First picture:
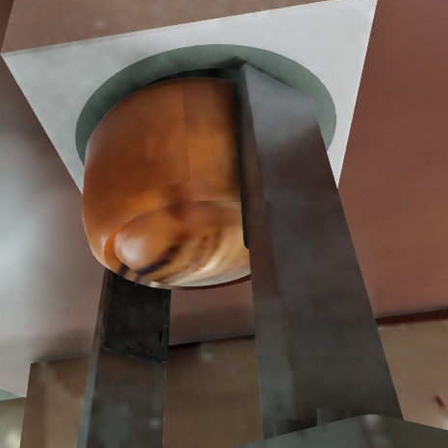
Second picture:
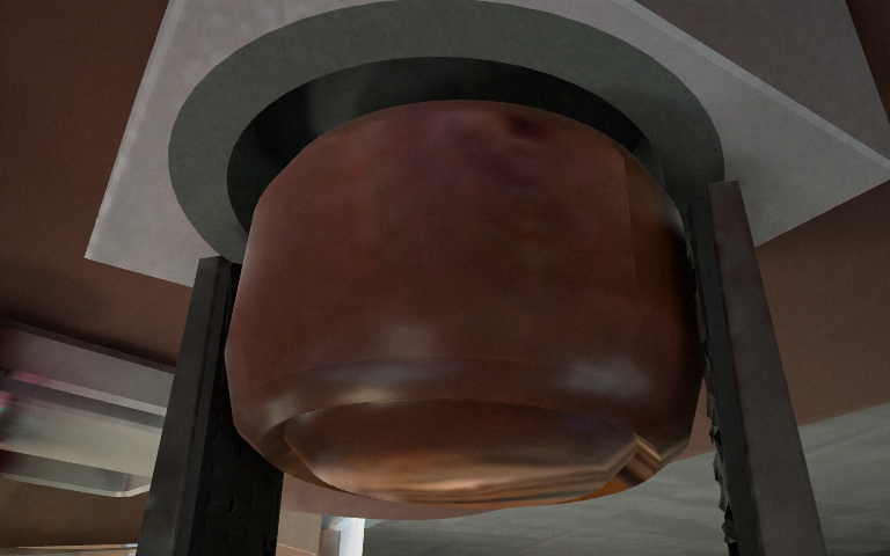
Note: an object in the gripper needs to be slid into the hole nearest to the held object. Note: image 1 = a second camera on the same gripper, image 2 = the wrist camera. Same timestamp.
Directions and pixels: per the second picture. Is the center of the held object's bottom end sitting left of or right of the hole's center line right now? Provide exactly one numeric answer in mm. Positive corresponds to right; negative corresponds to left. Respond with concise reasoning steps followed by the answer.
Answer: Leading end at (466, 233), hole at (444, 217)
Gap along the axis ≈ 0.5 mm
Pushed straight in, it lands at (466, 230)
Its miss has a component of 21.8 px right
Scale that way ≈ 6.08 px/mm
Offset = 21.8 / 6.08 = 3.6 mm
Final answer: 3.6
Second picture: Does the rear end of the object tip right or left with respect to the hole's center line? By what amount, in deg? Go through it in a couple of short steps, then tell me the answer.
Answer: Leading end at (466, 233)
30 mm back along its center line: (460, 406)
If it were straight, that would be at (463, 406)
The difference has a component of 2.9 px left
At about 6.87 px/mm, that's 2.9 / 6.87 = 0.4 mm
Its rear end leans asin(0.4 / 30) = 1° that way, so its leading end points right
Final answer: left, 1°
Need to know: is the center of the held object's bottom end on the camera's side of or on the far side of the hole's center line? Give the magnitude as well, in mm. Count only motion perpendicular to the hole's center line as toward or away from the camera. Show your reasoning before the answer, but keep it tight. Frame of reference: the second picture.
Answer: The second picture: leading end at (466, 233), hole at (444, 217)
The first picture: leading end at (189, 147), hole at (204, 146)
Let g be the gap along the axis, d the offset away from the second picture's camera, and s the offset to the right in the second picture
s ≈ 3.6 mm
In the second picture it looks 2.5 mm out along the axis: 0.83 g + 0.56 d - 0.01 s = 2.5
In the first picture it looks -0.2 mm out along the axis: 0.78 g - 0.51 d + 0.35 s = -0.2
Solving: g = 0.6 mm, d = 3.7 mm
Final answer: far side, 3.7 mm
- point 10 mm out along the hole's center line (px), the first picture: (207, 170)
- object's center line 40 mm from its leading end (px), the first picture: (200, 256)
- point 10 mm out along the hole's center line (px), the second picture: (443, 270)
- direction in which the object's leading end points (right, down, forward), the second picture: [0.04, -0.87, 0.49]
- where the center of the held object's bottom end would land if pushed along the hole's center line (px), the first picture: (189, 145)
